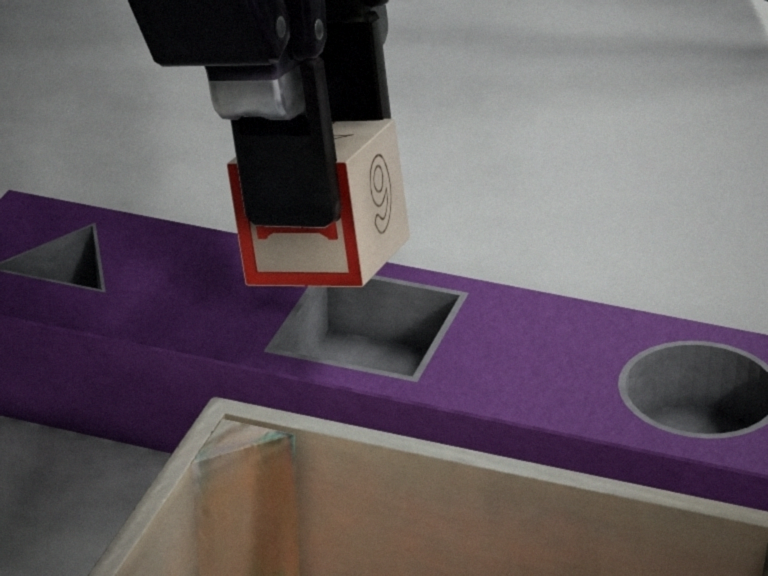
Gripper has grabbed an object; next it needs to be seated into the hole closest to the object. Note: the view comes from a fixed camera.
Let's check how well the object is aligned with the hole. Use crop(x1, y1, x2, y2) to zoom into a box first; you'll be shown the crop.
crop(60, 100, 480, 520)
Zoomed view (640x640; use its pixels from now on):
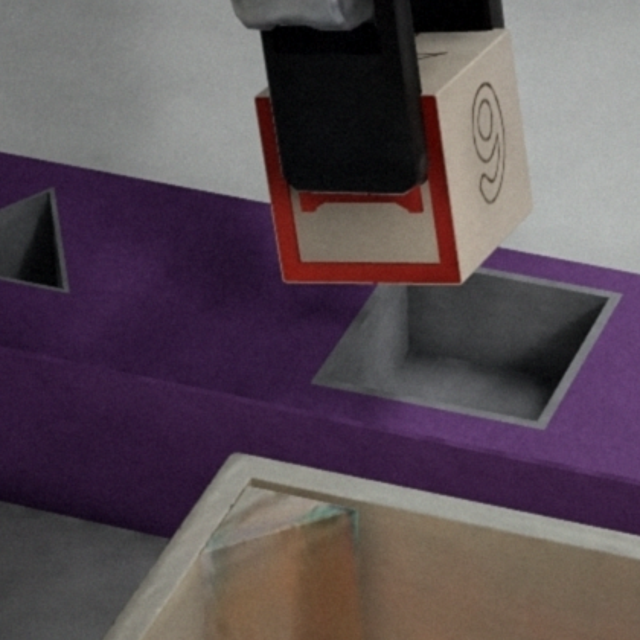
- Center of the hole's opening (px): (469, 337)
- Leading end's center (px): (410, 246)
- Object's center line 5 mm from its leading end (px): (405, 215)
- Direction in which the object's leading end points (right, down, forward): [0.13, 0.92, 0.36]
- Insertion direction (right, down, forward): [0.00, 0.83, 0.55]
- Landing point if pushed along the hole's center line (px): (412, 344)
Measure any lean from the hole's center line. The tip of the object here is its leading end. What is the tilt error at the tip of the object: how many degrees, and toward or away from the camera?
12° toward the camera
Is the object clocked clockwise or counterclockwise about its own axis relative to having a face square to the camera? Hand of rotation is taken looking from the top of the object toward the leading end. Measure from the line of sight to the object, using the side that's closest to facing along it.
Clockwise
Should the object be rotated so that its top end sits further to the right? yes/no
yes
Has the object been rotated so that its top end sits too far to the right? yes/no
no
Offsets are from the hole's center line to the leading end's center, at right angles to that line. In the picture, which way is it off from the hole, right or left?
left
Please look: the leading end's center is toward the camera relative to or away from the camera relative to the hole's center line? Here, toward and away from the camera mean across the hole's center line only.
Toward
